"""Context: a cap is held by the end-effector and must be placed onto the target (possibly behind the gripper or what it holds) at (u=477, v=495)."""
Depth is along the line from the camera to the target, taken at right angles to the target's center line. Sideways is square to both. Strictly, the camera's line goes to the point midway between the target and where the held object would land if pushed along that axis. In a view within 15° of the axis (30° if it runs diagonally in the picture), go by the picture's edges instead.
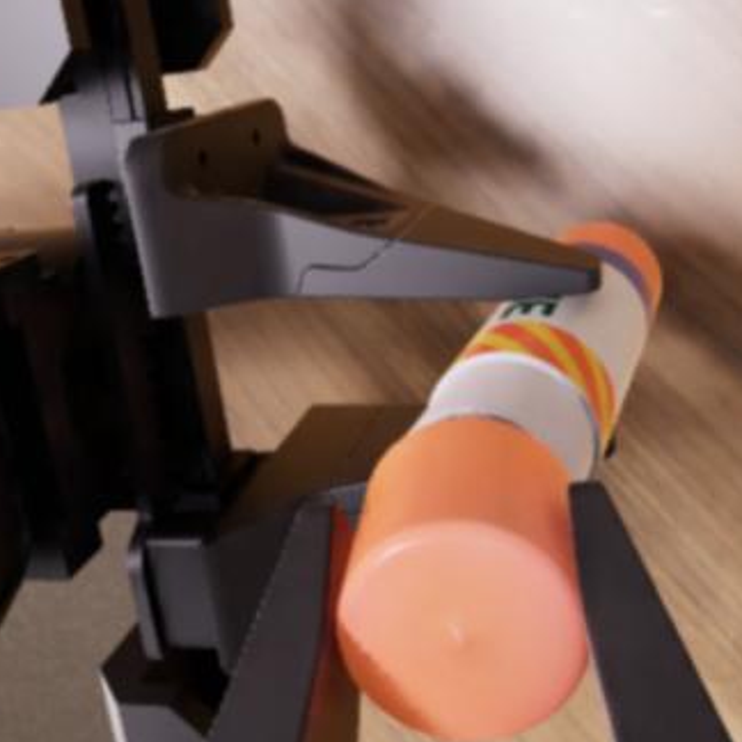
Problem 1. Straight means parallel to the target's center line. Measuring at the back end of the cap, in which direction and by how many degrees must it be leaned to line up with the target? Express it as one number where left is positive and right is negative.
+12.5°
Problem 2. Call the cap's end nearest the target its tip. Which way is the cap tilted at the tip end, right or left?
Left
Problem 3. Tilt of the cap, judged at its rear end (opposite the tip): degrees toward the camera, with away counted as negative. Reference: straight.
6.6°
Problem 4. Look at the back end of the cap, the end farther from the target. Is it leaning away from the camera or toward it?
Toward it
